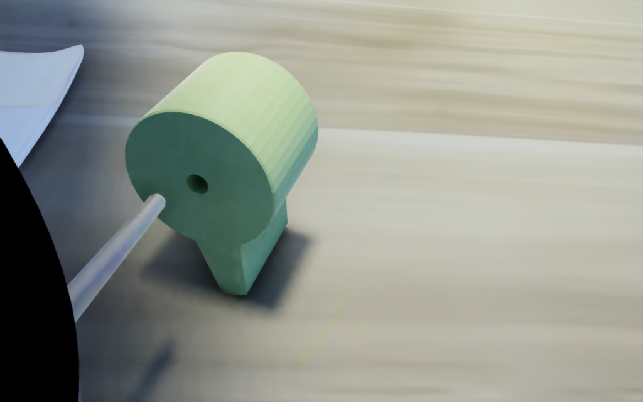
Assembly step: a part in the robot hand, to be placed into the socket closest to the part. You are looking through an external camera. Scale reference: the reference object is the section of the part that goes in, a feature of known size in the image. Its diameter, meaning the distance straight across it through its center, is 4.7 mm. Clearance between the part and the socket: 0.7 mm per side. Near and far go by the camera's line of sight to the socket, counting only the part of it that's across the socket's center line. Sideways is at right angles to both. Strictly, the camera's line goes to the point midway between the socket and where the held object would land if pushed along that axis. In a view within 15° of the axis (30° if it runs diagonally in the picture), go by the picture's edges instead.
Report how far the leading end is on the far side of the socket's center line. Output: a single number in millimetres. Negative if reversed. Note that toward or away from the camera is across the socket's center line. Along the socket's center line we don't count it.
-8.0
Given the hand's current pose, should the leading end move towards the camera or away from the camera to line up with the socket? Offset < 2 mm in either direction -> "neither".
away
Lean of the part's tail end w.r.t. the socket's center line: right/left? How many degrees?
right, 1 degree
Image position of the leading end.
[160, 197]
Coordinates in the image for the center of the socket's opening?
[197, 184]
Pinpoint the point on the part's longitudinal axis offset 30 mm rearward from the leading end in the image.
[79, 294]
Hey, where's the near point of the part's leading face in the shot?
[163, 193]
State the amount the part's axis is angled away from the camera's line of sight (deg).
51 degrees
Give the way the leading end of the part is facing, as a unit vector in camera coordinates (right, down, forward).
[0.31, -0.61, 0.73]
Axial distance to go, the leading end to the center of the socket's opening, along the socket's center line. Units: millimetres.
18.0 mm
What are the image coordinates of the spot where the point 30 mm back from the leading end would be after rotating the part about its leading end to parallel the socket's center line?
[78, 290]
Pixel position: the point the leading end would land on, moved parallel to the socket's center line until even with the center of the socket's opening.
[197, 155]
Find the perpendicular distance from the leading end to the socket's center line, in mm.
9.3 mm
